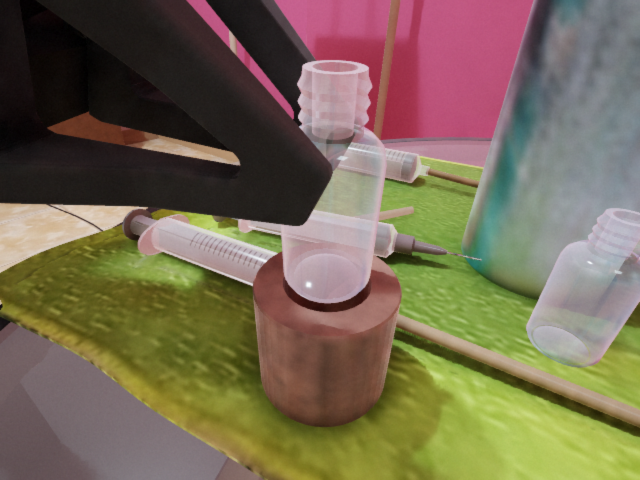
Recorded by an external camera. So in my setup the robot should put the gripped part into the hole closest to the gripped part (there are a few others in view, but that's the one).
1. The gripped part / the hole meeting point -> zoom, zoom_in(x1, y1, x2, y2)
zoom_in(220, 40, 570, 390)
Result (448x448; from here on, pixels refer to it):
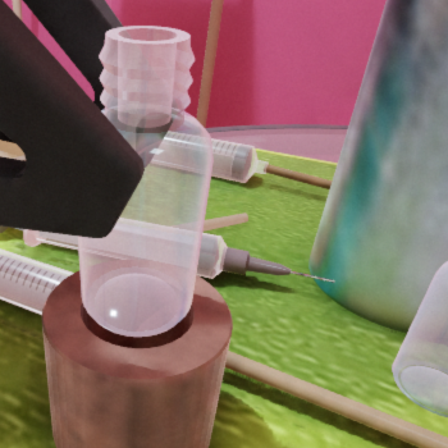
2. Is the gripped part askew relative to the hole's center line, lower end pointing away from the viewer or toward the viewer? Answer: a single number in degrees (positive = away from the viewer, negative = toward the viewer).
6
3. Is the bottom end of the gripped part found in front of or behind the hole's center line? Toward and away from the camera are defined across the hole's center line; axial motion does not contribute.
Behind
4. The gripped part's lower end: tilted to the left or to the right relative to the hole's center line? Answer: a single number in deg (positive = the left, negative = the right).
0
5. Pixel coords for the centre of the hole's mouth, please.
(137, 308)
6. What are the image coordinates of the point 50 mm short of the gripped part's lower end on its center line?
(147, 48)
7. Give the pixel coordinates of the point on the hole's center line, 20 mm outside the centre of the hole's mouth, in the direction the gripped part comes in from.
(141, 226)
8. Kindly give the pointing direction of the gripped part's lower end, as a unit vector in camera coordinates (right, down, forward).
[-0.02, 0.79, 0.62]
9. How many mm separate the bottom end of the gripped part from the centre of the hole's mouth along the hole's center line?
1.6 mm
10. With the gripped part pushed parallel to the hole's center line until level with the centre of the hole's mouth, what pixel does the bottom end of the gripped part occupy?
(136, 306)
